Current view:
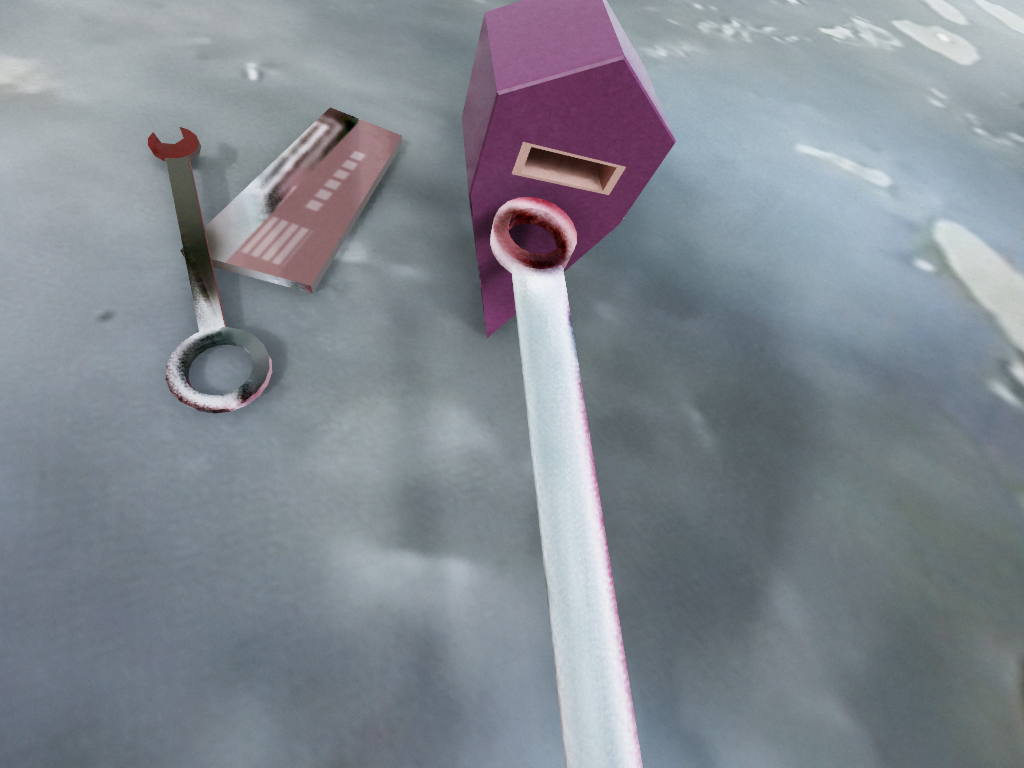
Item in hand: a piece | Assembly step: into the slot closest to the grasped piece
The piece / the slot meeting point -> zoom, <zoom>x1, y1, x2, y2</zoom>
<zoom>330, 80, 720, 470</zoom>
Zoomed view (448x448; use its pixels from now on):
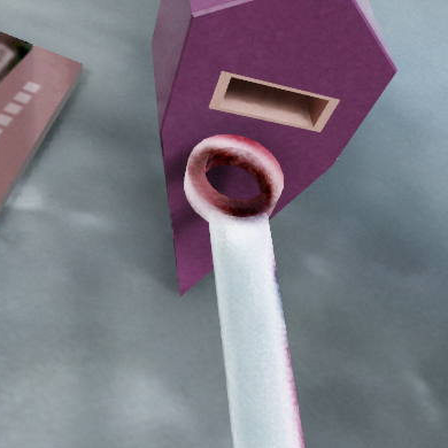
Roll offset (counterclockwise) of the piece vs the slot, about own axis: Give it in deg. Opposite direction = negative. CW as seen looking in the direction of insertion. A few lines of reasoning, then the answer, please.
Across its leading end, its midline runs from [206, 142] to [248, 144]
Matched to the slot, that would run from [207, 139] to [247, 147]
So it's rolled about 8° counterclockwise
Answer: 8
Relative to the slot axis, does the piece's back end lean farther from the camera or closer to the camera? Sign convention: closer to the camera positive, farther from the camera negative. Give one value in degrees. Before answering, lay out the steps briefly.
Leading end at [228, 143]
50 mm back along its center line: [253, 326]
If it were straight, that would be at [258, 315]
The difference has a component of 10.0 px farther from the camera
At about 2.28 px/mm, that's 10.0 / 2.28 = 4.4 mm
Its back end leans asin(4.4 / 50) = 5° that way, so its leading end points closer to the camera
Answer: -5
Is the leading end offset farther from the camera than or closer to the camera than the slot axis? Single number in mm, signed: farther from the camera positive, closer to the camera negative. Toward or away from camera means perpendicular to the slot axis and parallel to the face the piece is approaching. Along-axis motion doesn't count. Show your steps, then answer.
Leading end at [228, 143], slot at [274, 103]
Gap along the axis ≈ 2.6 mm
Pushed straight in, it lands at [226, 136]
Its miss has a component of 17.6 px farther from the camera
Scale that way ≈ 3.38 px/mm
Offset = 17.6 / 3.38 = 5.2 mm
Answer: 5.2
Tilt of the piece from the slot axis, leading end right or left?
right
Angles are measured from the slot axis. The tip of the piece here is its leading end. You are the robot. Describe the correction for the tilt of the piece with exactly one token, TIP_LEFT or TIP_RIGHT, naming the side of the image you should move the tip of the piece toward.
TIP_LEFT
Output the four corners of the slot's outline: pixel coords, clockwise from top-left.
[231, 76], [329, 100], [313, 127], [219, 107]
